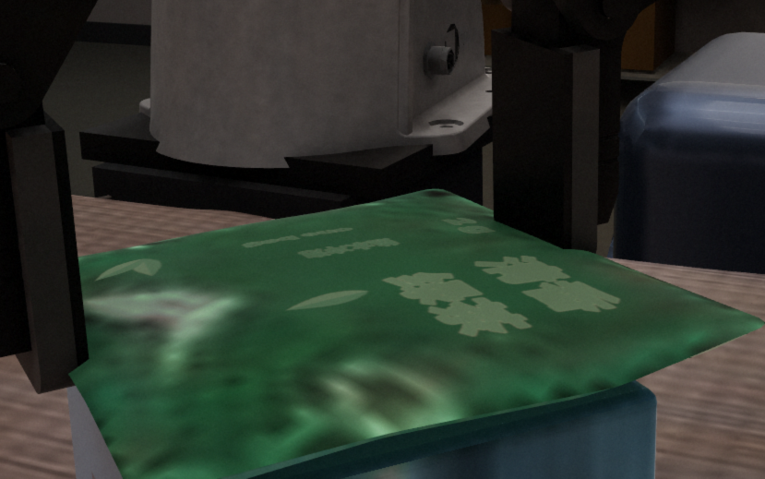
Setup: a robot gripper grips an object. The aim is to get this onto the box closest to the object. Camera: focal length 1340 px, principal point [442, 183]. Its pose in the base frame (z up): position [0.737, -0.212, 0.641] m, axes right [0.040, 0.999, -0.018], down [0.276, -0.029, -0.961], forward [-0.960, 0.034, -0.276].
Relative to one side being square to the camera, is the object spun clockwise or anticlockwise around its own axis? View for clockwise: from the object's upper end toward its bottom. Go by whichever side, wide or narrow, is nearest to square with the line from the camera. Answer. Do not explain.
anticlockwise
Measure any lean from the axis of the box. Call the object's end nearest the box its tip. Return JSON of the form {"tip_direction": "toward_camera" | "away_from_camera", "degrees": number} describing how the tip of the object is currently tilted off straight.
{"tip_direction": "toward_camera", "degrees": 2}
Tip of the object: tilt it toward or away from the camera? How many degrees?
Away, 2°
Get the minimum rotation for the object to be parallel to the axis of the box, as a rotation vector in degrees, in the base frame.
[-2, 2, 0]
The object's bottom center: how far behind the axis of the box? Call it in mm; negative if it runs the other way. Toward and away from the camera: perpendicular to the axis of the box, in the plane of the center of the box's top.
-4.4
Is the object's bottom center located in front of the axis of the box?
yes
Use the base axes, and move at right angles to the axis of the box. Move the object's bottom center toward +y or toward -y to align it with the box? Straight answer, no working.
-y
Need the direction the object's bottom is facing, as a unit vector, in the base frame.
[0.03, 0.03, -1.00]
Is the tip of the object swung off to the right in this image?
Yes.
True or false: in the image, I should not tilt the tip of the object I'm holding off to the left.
False
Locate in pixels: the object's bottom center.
[344, 319]
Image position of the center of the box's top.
[330, 340]
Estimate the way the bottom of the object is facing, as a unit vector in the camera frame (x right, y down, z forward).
[0.05, 0.97, 0.25]
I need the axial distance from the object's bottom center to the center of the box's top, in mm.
5.2 mm
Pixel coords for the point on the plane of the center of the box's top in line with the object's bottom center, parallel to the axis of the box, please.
[346, 351]
